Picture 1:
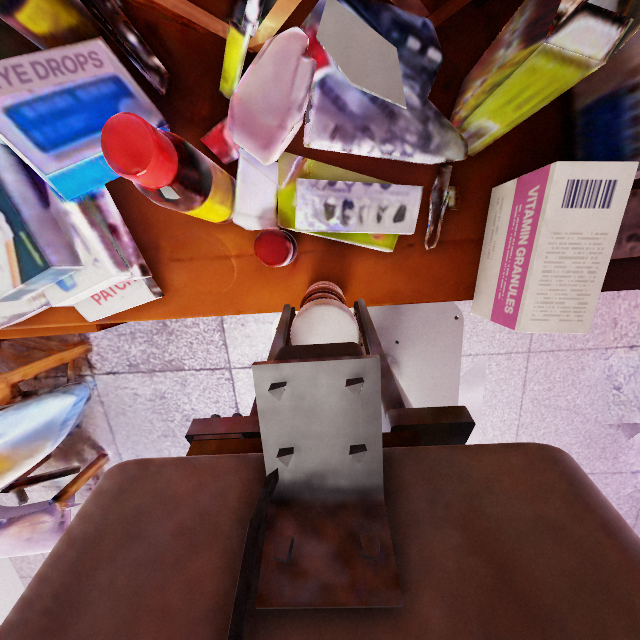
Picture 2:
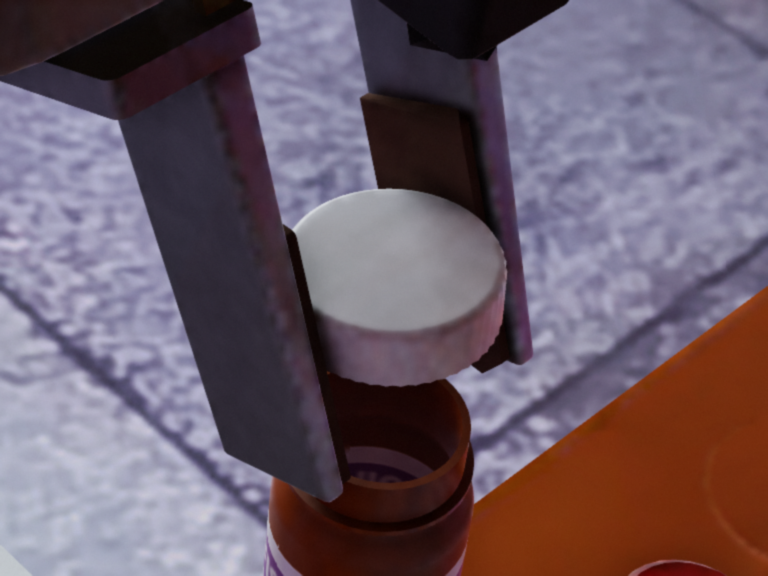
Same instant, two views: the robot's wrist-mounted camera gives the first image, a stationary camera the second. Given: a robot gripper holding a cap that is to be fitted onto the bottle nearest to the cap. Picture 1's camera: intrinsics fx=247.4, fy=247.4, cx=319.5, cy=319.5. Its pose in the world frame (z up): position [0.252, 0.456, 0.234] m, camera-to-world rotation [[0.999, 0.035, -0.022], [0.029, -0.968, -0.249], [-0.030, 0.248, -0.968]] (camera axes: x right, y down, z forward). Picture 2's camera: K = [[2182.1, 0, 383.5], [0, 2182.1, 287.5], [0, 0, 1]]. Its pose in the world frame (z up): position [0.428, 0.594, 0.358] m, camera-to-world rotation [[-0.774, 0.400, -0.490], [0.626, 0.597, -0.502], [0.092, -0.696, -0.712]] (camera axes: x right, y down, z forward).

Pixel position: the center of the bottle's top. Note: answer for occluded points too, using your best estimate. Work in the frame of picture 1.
(322, 317)
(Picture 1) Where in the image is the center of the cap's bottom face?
(324, 329)
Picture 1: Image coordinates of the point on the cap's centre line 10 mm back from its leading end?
(324, 336)
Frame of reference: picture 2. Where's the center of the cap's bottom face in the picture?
(391, 307)
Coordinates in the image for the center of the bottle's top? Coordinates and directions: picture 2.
(382, 420)
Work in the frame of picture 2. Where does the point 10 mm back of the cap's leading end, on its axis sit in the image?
(393, 262)
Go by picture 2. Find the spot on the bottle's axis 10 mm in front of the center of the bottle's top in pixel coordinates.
(388, 382)
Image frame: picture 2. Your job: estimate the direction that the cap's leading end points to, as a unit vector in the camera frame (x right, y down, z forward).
[-0.03, 0.74, 0.68]
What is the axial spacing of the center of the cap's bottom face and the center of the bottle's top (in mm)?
29.5
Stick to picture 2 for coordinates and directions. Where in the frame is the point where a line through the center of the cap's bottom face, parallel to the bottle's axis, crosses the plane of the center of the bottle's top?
(375, 423)
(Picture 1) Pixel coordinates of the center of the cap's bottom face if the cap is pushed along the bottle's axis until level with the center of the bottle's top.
(325, 317)
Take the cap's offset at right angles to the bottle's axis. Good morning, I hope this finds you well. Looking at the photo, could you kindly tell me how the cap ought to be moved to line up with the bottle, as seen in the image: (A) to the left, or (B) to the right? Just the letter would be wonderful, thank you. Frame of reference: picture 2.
B
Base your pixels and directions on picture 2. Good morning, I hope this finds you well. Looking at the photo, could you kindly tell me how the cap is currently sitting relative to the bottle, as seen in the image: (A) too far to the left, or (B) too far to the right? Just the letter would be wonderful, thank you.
A
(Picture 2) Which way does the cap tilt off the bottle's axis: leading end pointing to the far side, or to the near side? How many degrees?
3° to the near side
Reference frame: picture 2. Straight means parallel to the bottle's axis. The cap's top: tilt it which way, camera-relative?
Toward the camera.
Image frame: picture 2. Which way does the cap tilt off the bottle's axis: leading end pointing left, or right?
right
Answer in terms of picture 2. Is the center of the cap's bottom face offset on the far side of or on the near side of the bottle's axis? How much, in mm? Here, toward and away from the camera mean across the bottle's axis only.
1.1 mm to the near side
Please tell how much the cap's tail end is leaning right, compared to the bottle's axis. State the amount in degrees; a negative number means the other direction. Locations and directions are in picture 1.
0
